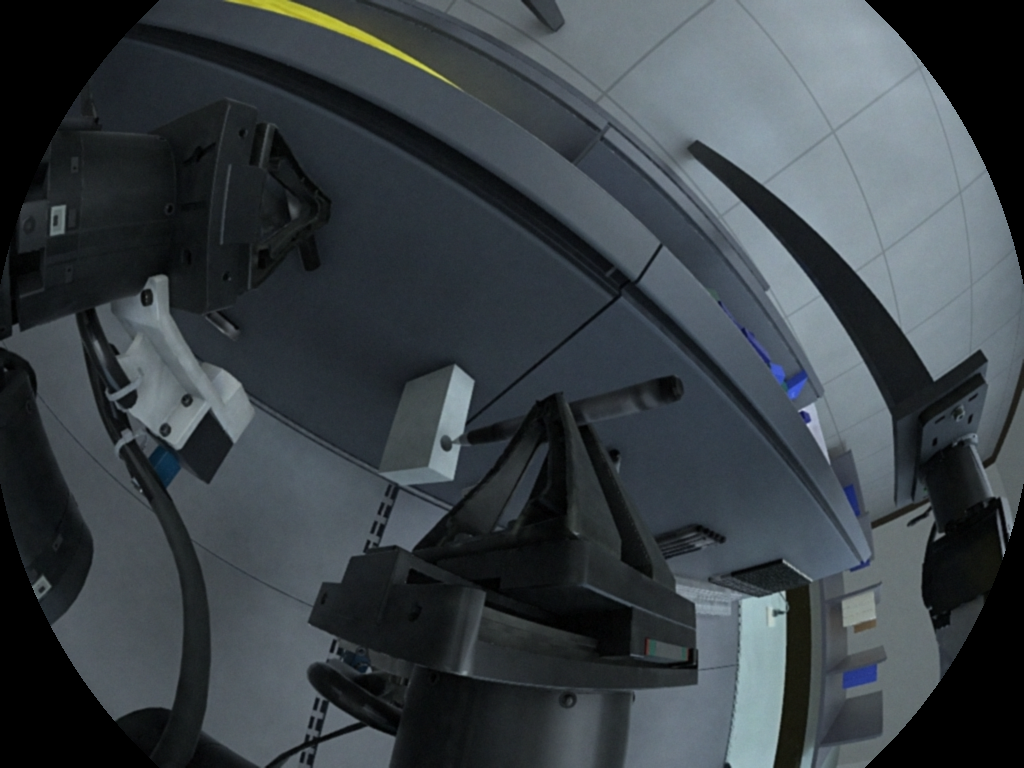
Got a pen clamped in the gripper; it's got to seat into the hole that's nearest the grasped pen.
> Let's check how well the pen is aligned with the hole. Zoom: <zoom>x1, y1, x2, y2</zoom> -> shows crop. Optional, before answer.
<zoom>410, 400, 510, 500</zoom>
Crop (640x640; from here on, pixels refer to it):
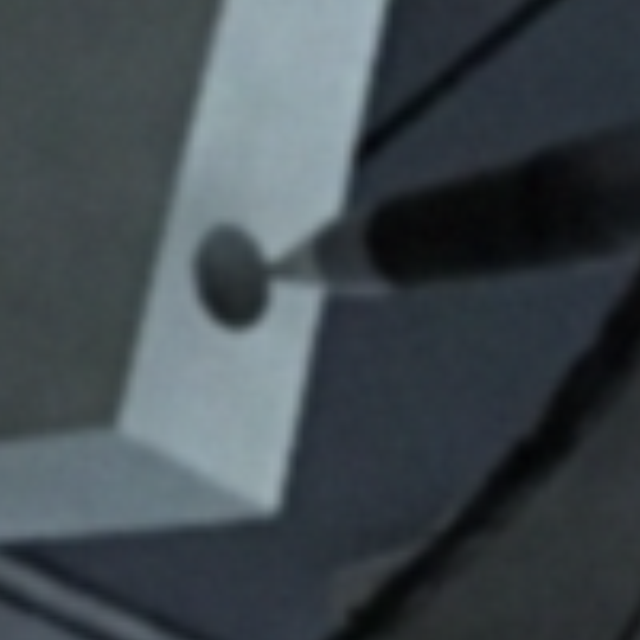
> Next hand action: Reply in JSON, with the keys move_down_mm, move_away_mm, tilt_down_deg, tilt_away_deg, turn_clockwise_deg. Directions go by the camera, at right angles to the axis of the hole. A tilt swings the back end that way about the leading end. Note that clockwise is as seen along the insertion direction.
{"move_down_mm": -0.2, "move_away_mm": -0.4, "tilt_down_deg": 1, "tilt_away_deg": 15, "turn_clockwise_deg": 0}
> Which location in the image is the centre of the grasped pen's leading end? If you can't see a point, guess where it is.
x=257, y=274
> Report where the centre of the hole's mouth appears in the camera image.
x=233, y=277
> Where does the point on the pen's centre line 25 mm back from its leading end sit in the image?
x=413, y=240
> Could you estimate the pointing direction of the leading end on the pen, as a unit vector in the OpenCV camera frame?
[-0.65, 0.24, 0.72]
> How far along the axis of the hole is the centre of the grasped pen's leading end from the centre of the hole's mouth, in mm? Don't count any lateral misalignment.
2.7 mm
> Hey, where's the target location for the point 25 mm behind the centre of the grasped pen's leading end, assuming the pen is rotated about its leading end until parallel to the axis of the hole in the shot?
x=470, y=231
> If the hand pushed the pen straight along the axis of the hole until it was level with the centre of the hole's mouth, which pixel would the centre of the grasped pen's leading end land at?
x=236, y=279
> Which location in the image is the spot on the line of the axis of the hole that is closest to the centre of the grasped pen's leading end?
x=254, y=273
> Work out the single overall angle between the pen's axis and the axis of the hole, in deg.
15
